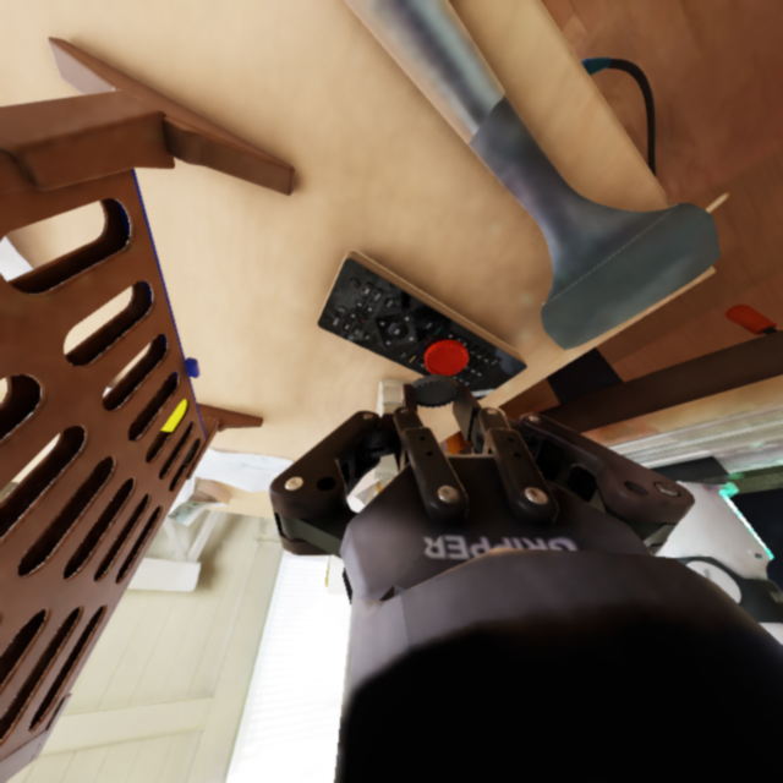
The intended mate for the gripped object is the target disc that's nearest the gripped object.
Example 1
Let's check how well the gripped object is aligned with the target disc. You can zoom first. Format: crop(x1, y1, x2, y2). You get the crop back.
crop(370, 310, 500, 440)
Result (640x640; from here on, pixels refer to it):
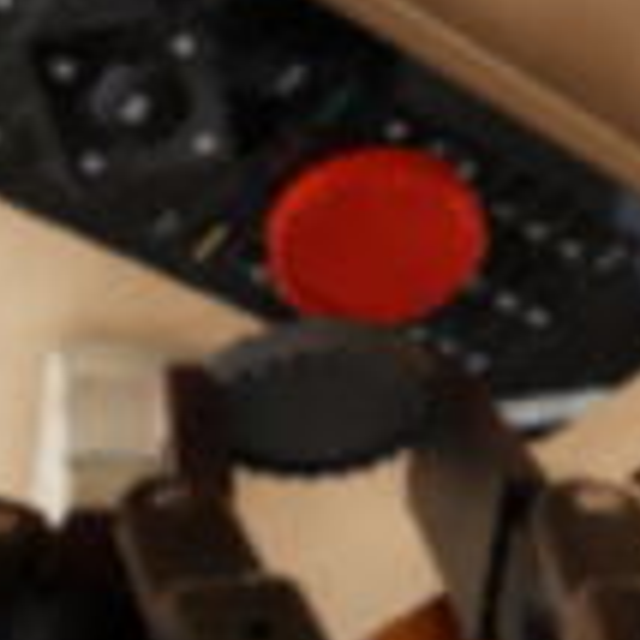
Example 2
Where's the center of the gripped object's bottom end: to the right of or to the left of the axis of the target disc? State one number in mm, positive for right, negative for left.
-12
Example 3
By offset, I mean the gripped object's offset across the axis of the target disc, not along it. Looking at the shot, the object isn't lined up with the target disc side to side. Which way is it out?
Left
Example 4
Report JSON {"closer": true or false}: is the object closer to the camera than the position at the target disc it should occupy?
{"closer": true}
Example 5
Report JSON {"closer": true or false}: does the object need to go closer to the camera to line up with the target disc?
{"closer": false}
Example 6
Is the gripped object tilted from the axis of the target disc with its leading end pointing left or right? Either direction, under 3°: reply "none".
none
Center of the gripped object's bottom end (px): (313, 384)
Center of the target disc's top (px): (376, 255)
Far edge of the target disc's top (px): (385, 327)
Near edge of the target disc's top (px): (367, 173)
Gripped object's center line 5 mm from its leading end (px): (316, 415)
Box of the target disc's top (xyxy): [270, 172, 485, 328]
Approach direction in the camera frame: [0.02, -0.76, 0.64]
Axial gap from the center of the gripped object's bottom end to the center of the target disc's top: 29 mm
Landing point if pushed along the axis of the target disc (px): (296, 245)
